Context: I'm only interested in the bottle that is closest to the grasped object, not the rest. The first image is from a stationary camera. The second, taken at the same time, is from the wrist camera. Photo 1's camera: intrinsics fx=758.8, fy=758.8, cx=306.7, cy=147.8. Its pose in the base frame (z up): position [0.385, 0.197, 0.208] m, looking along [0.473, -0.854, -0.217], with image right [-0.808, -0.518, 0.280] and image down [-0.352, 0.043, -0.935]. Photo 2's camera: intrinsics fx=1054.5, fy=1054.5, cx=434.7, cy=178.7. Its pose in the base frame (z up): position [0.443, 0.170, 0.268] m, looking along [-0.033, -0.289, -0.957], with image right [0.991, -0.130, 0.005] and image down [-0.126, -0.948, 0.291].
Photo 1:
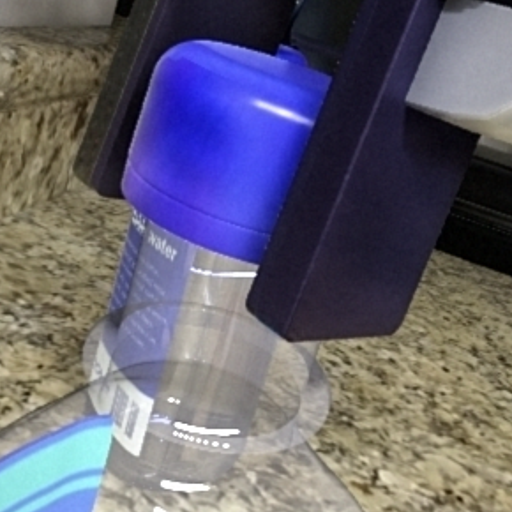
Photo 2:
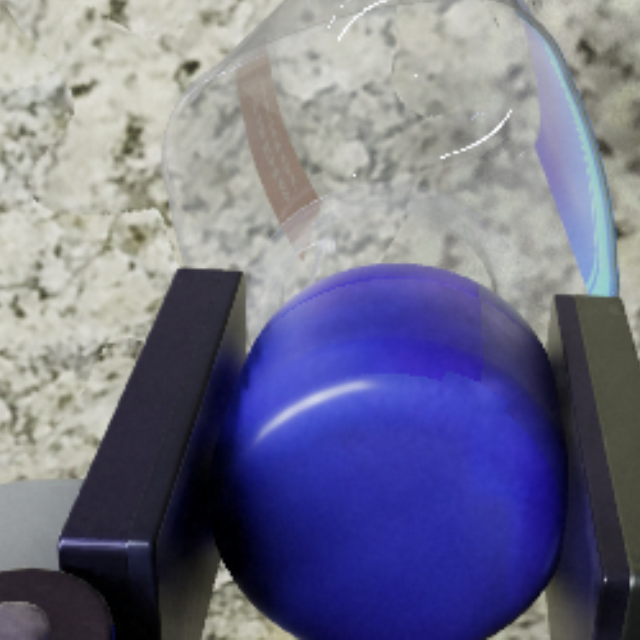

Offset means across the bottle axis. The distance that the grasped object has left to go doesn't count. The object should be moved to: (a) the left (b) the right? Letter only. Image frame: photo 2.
a

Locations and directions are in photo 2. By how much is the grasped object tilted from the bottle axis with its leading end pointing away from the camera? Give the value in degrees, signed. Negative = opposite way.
-2.2

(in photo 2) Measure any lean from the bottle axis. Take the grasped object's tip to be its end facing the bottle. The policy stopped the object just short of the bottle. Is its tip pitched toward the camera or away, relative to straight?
Its tip is pitched toward the camera.

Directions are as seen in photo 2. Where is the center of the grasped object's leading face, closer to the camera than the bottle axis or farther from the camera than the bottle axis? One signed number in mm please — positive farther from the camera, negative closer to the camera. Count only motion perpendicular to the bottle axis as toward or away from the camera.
-0.3
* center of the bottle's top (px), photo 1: (214,351)
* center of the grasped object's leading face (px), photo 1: (241,217)
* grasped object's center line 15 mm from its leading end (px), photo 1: (277,105)
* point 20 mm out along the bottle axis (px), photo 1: (255,210)
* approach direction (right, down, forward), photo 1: [-0.28, 0.94, 0.22]
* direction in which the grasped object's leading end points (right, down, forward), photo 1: [-0.31, 0.93, 0.20]
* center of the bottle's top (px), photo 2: (386,327)
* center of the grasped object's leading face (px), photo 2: (398,406)
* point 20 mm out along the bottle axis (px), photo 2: (378,416)
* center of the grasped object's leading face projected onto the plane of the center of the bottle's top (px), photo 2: (403,326)
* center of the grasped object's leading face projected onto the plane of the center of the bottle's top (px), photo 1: (204,344)

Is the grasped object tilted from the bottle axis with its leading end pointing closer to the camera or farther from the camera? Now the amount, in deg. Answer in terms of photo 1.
closer, 1.2 degrees

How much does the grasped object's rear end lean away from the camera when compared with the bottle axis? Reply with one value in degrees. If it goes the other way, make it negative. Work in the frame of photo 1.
1.2
